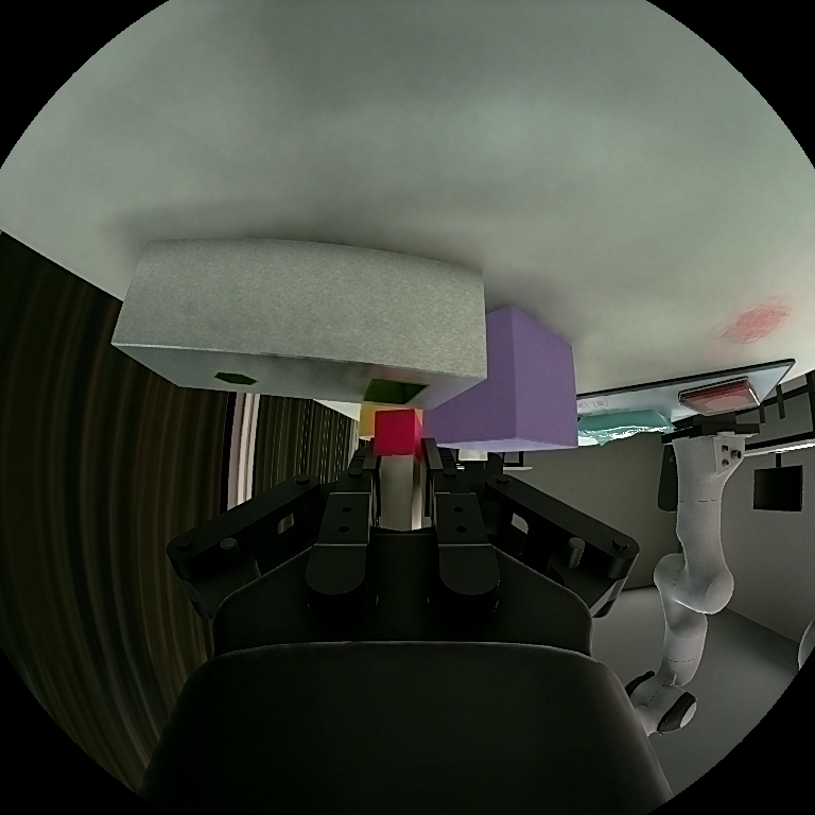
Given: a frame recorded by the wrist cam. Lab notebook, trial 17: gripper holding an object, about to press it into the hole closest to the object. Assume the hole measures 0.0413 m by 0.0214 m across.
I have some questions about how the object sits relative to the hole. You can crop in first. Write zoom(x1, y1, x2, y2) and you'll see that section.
zoom(350, 330, 560, 540)
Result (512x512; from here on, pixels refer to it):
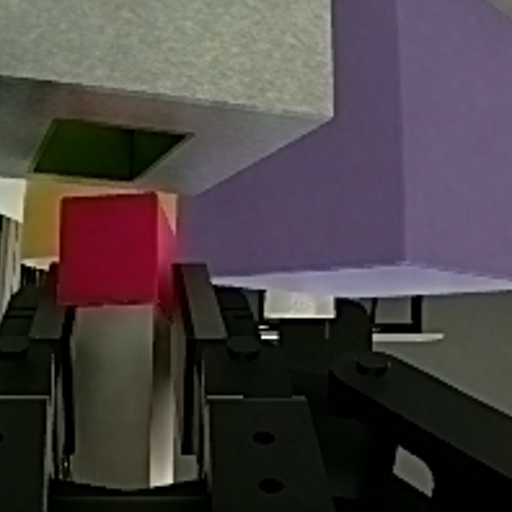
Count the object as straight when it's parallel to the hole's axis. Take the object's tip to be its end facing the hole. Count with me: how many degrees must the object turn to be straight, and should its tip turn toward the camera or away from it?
9 degrees, toward the camera.
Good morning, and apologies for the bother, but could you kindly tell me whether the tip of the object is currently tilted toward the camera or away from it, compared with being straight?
Away
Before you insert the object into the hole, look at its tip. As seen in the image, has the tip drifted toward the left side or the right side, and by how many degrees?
The left side, 3 degrees
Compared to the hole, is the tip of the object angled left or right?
Left.
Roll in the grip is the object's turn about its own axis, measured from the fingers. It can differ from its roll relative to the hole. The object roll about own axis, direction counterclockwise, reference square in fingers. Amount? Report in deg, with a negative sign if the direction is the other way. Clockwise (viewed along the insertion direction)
10
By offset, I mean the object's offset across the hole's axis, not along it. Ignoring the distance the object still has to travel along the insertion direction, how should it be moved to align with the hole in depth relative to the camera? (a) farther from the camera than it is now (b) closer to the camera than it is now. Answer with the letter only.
b
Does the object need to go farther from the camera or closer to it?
Closer to the camera, by 10.9 mm.
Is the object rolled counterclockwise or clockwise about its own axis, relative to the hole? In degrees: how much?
23 degrees counterclockwise
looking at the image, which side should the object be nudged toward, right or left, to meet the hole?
left
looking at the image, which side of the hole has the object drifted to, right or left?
right
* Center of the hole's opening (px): [100, 155]
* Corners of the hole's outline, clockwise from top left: [59, 121], [187, 135], [131, 181], [32, 172]
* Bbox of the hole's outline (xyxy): [32, 121, 187, 181]
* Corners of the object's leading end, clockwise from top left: [59, 197], [156, 191], [180, 247], [101, 251]
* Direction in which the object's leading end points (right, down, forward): [-0.01, -0.94, 0.33]
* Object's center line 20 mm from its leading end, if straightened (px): [120, 326]
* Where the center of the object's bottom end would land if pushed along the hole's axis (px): [128, 170]
